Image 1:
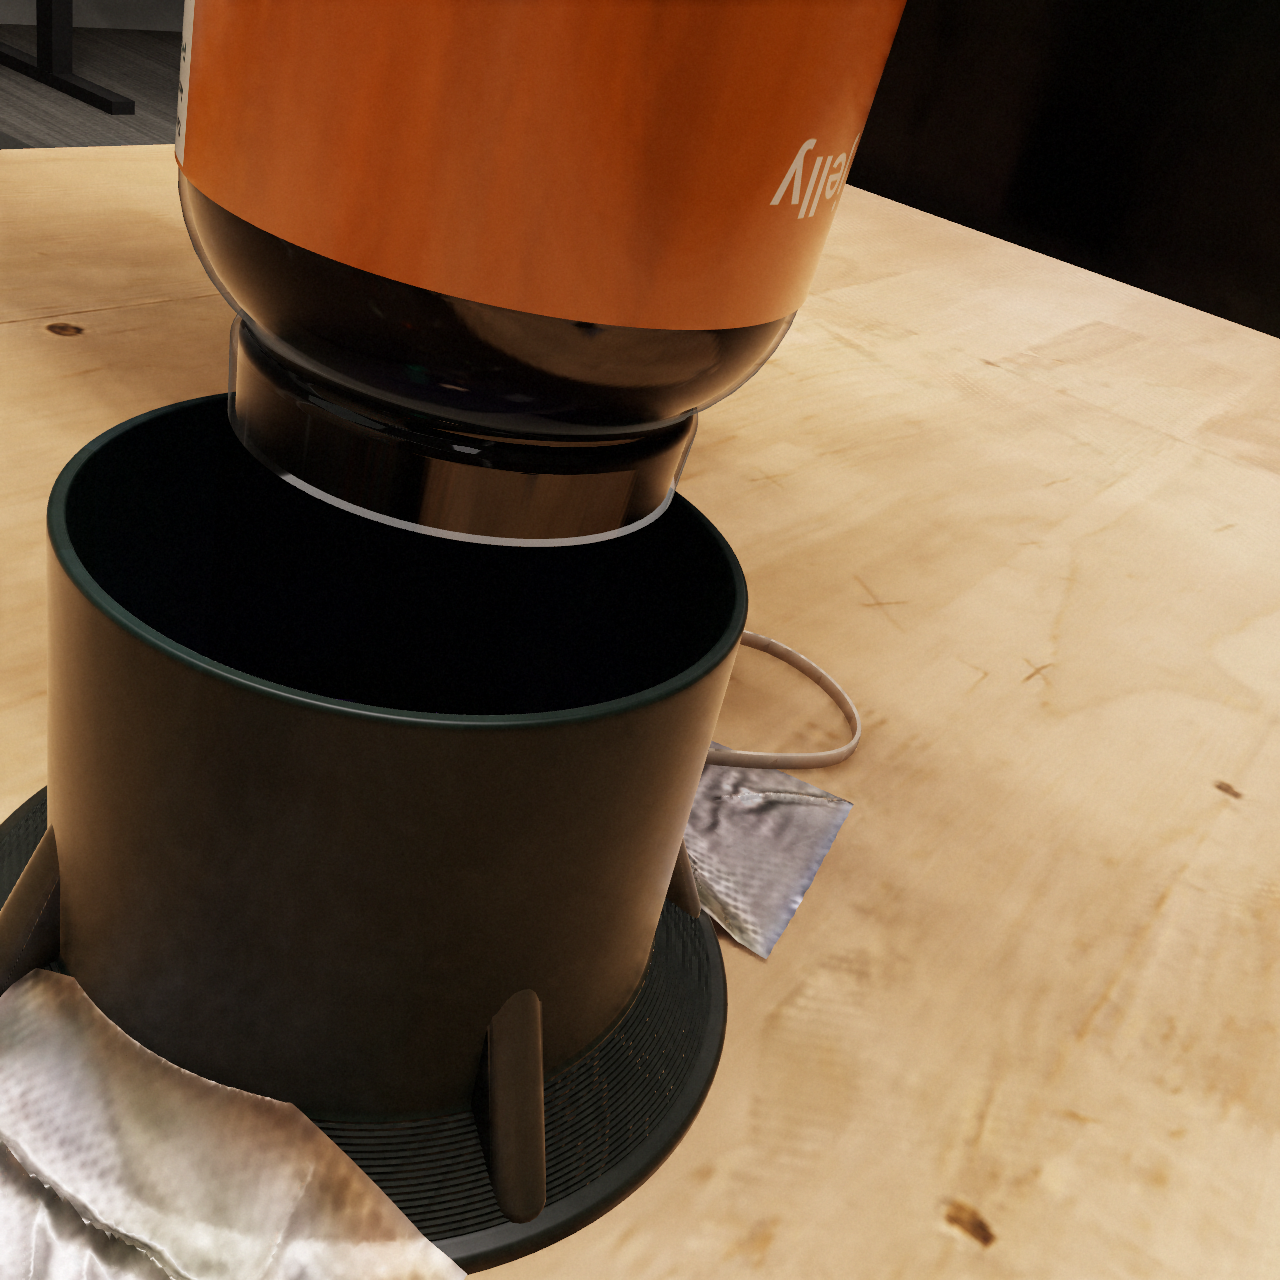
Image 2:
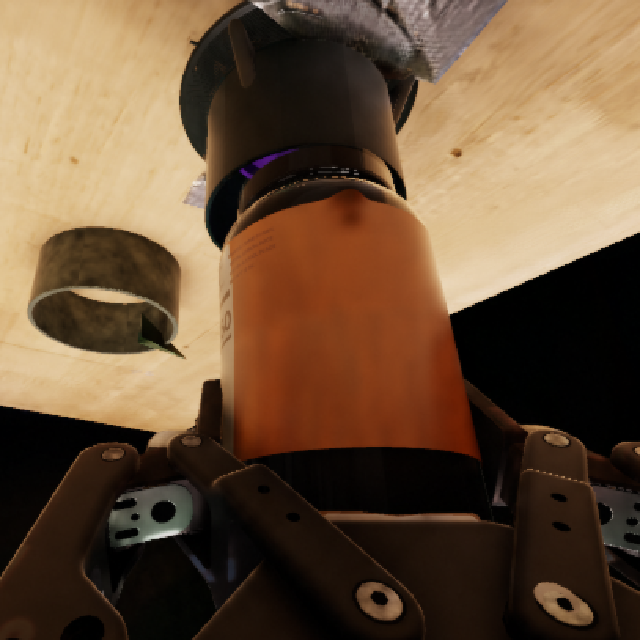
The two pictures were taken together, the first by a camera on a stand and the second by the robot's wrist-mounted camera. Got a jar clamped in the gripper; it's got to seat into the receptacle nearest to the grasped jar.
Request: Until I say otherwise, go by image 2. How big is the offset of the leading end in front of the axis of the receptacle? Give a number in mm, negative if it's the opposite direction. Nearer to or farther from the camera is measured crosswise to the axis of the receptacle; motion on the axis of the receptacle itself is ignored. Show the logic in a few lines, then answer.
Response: Image 2: leading end at (312, 201), receptacle at (302, 220)
Image 1: leading end at (459, 436), receptacle at (419, 523)
Let g be the gap along the axis, d the offset away from image 2's camera, and s the offset to the right in image 2
s ≈ 4.4 mm
In image 2 it looks -6.4 mm out along the axis: 0.78 g + 0.62 d - 0.01 s = -6.4
In image 1 it looks 11.6 mm out along the axis: 0.89 g - 0.45 d + 0.03 s = 11.6
Solving: g = 4.7 mm, d = -16.2 mm
=> +16.2
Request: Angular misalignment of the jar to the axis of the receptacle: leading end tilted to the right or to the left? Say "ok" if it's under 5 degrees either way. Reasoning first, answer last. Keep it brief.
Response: Leading end at (312, 201)
50 mm back along its center line: (325, 321)
If it were straight, that would be at (322, 321)
The difference has a component of 3.3 px to the right
At about 3.13 px/mm, that's 3.3 / 3.13 = 1.1 mm
Its back end leans asin(1.1 / 50) = 1° that way, so its leading end points to the left
=> ok
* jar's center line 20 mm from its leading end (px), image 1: (487, 282)
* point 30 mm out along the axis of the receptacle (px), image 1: (456, 272)
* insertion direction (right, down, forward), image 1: [-0.21, 0.84, 0.50]
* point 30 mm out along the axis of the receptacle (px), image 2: (306, 283)
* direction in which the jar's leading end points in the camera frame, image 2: [0.01, -0.90, 0.43]
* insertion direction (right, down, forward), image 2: [0.03, -0.90, 0.43]
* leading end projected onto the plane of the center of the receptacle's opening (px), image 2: (312, 192)
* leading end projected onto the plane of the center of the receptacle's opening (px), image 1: (454, 469)
